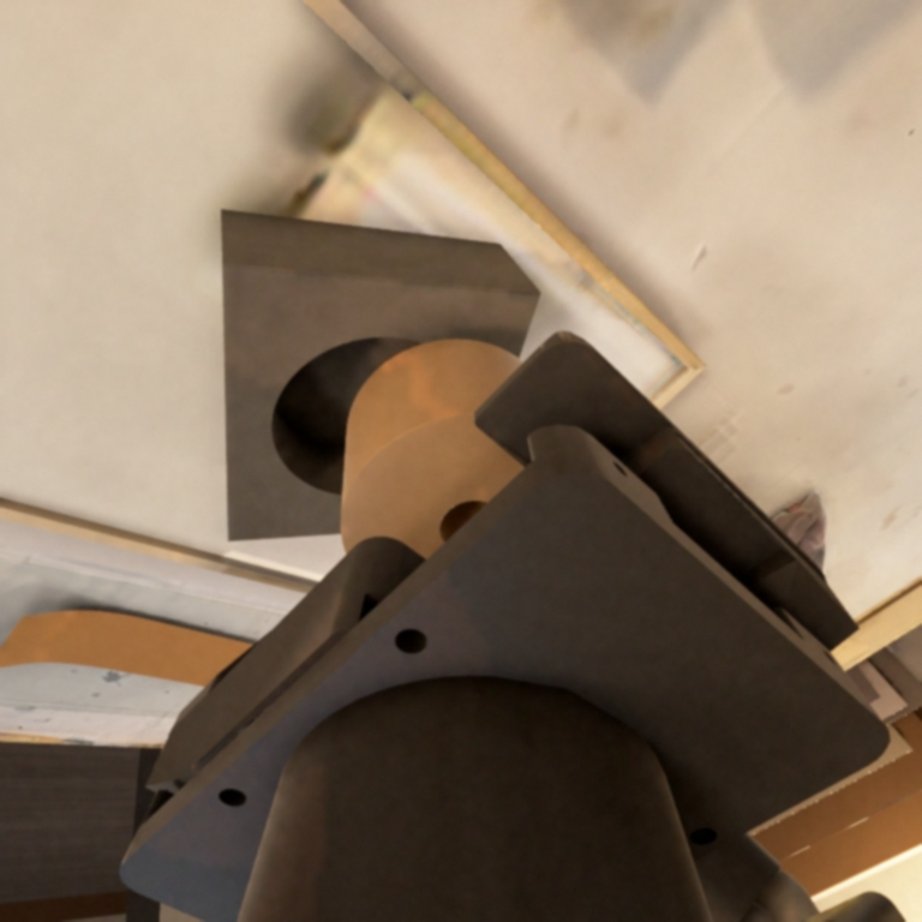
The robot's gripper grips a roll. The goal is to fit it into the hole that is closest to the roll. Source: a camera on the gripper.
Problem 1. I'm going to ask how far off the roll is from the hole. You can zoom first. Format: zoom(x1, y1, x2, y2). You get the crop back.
zoom(140, 130, 660, 650)
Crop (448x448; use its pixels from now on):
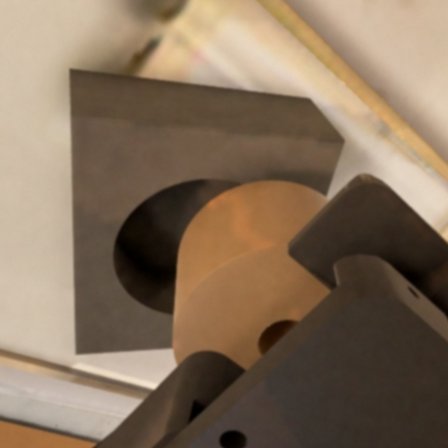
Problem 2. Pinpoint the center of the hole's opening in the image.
(202, 254)
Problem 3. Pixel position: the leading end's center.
(268, 264)
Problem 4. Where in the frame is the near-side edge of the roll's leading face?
(243, 183)
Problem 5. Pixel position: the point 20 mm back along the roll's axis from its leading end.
(274, 292)
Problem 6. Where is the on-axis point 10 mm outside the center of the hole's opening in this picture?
(207, 270)
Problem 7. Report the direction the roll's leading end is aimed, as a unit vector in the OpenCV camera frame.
[-0.13, -0.54, 0.83]
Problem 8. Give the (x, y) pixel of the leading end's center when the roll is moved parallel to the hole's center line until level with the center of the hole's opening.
(255, 236)
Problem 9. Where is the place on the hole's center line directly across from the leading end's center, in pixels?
(211, 283)
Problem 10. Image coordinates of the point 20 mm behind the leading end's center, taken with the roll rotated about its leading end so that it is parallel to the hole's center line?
(283, 299)
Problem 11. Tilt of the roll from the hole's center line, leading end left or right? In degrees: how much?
7° right
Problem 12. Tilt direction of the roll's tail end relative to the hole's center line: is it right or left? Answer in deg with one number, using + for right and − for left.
-7
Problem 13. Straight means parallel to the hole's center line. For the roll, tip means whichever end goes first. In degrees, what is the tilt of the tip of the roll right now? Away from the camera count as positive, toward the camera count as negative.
+12°
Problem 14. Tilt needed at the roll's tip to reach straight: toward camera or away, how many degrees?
Toward, 12°
